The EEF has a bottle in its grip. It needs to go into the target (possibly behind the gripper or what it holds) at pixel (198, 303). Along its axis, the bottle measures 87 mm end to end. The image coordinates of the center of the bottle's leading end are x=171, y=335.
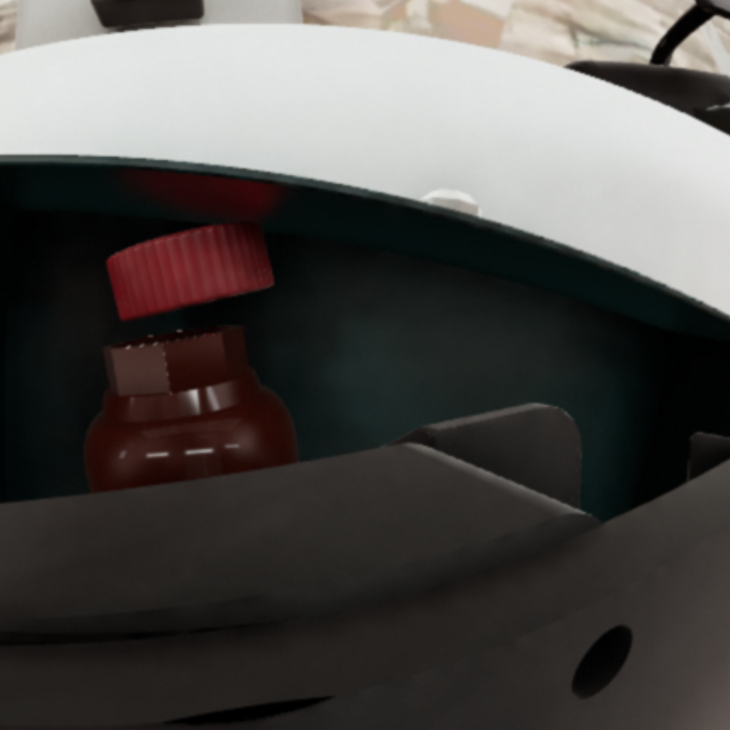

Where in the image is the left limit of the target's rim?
x=130, y=320

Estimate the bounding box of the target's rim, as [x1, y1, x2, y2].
[130, 287, 265, 320]

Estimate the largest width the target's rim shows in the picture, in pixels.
139

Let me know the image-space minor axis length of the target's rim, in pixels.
2

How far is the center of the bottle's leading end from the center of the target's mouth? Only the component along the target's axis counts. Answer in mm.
5.0 mm

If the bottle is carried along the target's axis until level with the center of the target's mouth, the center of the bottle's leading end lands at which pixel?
x=165, y=311

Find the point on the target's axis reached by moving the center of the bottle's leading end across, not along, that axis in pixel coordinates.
x=203, y=325

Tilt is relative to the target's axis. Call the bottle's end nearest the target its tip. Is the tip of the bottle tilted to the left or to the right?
The tip is tilted to the right.

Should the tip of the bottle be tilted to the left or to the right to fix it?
The tip should be tilted to the left.

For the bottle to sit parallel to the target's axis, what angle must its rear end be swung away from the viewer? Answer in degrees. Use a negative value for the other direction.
0
